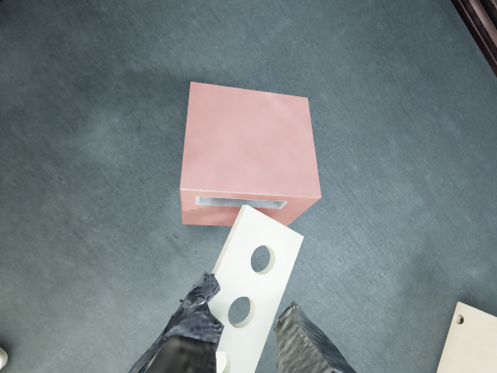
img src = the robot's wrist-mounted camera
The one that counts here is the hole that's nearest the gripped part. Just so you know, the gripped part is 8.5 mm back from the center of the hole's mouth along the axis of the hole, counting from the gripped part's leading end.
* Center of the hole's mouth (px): (241, 202)
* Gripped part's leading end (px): (274, 220)
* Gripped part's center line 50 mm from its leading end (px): (221, 350)
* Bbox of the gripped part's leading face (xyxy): [242, 204, 304, 236]
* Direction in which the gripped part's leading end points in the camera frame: [0.40, -0.88, 0.27]
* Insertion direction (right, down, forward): [-0.02, -0.91, 0.42]
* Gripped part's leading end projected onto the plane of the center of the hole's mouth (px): (273, 201)
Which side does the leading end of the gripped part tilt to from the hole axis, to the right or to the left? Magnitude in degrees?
Right, 25°
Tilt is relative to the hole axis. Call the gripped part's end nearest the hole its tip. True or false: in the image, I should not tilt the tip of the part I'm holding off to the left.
False
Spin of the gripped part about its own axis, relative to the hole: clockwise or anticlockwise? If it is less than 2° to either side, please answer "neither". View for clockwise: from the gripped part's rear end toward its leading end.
Clockwise
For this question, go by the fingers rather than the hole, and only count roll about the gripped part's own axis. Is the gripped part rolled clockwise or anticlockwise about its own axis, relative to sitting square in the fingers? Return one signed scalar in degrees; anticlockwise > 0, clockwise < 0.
-3
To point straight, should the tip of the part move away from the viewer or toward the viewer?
away
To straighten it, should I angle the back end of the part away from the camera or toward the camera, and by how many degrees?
Toward the camera, 7 degrees
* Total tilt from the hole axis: 26°
